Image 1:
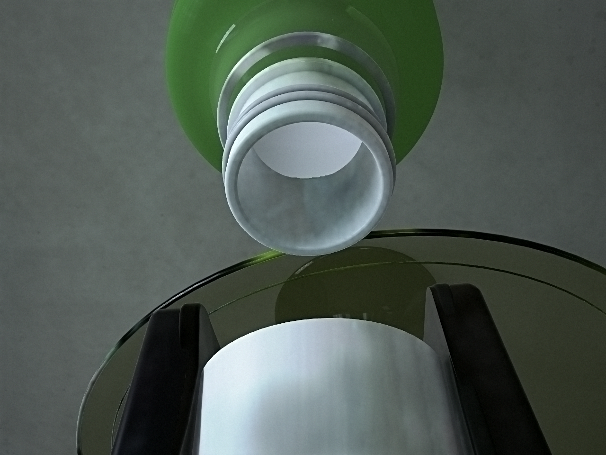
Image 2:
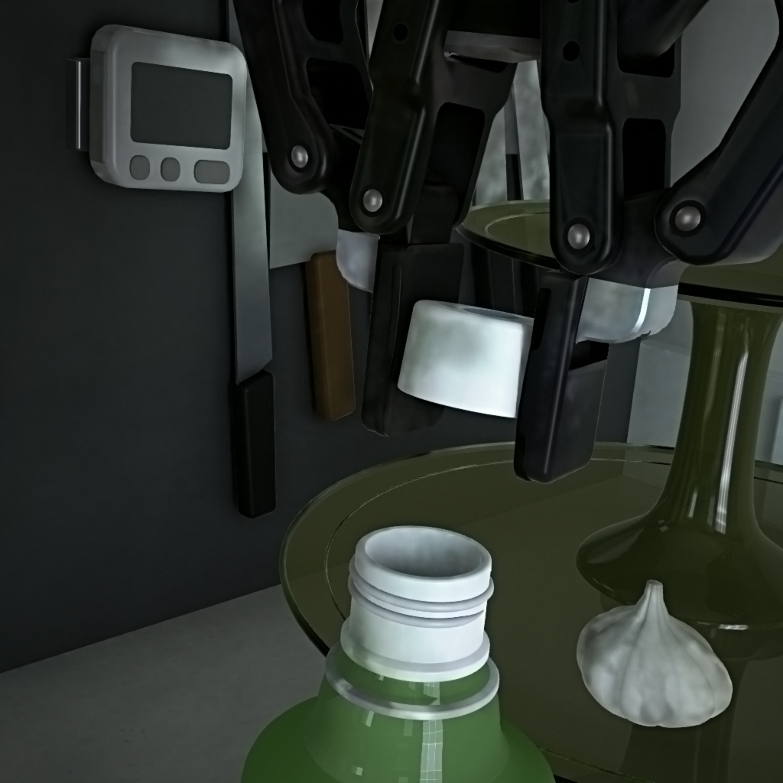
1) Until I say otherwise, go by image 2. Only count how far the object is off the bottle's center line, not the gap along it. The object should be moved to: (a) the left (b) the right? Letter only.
a
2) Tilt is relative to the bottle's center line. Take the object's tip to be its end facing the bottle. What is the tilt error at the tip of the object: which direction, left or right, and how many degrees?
Left, 5°
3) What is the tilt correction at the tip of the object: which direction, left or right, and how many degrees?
Right, 5°
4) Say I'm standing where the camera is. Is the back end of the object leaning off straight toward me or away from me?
Away
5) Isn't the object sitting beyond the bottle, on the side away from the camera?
Yes
